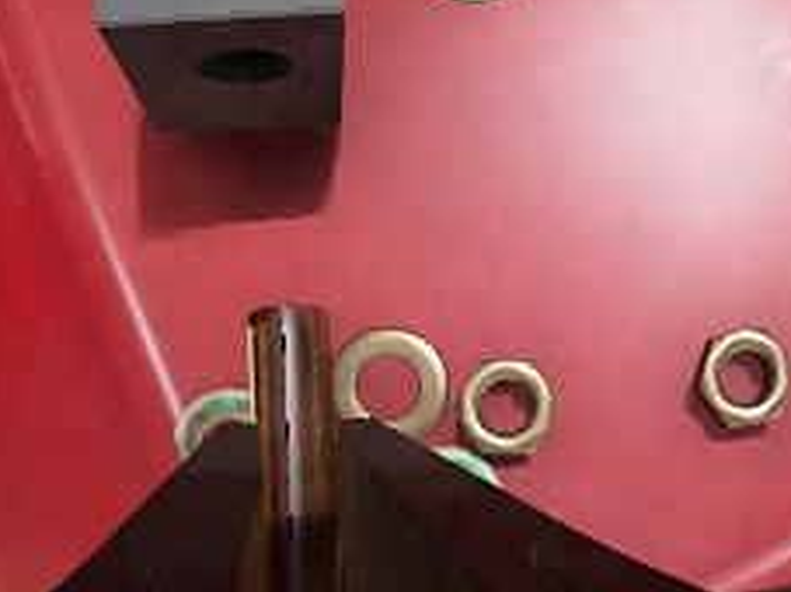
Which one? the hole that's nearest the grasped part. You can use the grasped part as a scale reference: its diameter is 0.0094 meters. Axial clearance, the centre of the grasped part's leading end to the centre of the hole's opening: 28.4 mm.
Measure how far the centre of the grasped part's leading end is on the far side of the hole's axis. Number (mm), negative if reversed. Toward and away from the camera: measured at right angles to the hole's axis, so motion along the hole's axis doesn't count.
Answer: 3.6

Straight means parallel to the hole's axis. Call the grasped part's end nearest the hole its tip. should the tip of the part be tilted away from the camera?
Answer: no

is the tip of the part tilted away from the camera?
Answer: yes

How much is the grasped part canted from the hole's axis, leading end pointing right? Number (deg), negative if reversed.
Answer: -1

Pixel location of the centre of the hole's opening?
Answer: (244,67)

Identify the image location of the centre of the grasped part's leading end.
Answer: (287,313)

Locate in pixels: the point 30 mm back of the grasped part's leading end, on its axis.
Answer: (297,579)

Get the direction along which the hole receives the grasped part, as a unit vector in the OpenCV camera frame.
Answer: [-0.02, -0.99, 0.17]

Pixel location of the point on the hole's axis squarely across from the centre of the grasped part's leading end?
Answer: (251,310)

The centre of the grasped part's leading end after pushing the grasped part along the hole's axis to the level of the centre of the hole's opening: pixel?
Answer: (279,76)

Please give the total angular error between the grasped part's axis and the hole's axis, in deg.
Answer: 7 degrees
